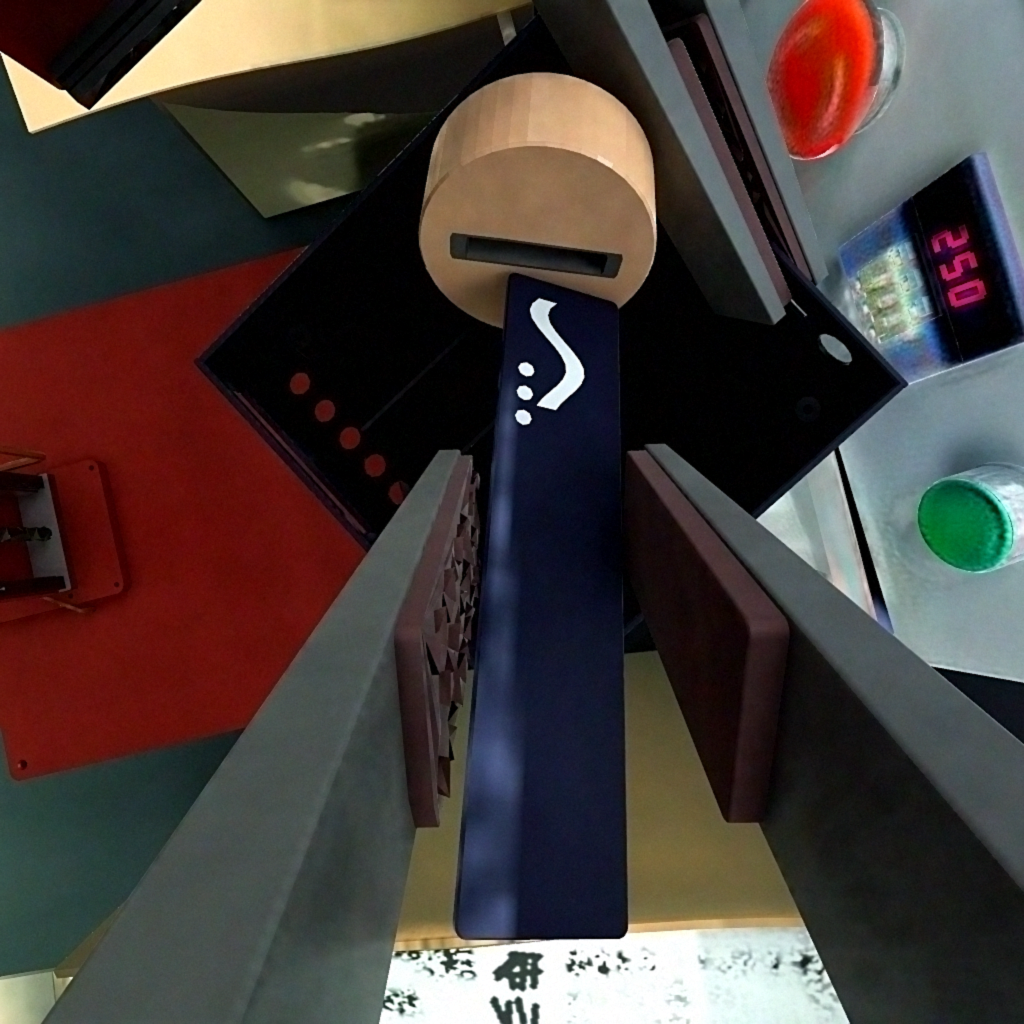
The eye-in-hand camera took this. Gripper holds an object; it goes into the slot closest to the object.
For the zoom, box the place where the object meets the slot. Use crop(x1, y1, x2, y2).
crop(250, 110, 780, 640)
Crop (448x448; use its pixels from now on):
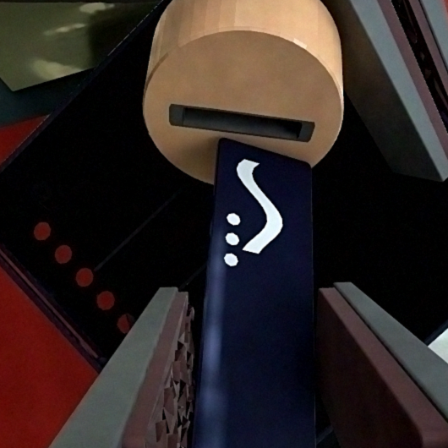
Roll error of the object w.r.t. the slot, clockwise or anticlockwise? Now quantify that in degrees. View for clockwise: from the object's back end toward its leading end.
Clockwise, 13°
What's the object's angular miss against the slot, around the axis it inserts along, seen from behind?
13 degrees clockwise
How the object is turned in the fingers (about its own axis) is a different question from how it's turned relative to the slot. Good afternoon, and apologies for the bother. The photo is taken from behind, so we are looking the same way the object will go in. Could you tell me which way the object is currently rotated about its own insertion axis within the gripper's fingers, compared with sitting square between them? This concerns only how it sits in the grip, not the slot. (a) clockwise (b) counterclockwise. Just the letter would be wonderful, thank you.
a
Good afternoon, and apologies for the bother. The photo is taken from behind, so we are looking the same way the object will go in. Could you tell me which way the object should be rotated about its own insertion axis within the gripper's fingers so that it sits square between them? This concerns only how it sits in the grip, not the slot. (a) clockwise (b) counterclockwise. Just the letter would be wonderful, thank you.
b
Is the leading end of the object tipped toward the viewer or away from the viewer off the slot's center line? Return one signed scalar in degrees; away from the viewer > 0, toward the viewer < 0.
1
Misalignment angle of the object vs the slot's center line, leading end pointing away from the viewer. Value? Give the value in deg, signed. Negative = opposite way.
1
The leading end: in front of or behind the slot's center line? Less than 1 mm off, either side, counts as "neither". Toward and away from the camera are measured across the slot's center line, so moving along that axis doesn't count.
Behind
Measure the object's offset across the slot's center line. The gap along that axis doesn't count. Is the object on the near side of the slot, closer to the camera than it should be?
No
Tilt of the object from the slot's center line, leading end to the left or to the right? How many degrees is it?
Left, 1°
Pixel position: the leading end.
(265, 151)
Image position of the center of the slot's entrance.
(241, 123)
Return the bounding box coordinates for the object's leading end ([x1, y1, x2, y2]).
[217, 134, 311, 167]
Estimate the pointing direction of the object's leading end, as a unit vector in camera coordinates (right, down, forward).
[0.06, -0.91, 0.41]
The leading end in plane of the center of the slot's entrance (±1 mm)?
Yes
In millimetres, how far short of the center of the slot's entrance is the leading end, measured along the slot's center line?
0.2 mm
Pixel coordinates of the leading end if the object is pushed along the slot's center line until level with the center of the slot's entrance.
(265, 151)
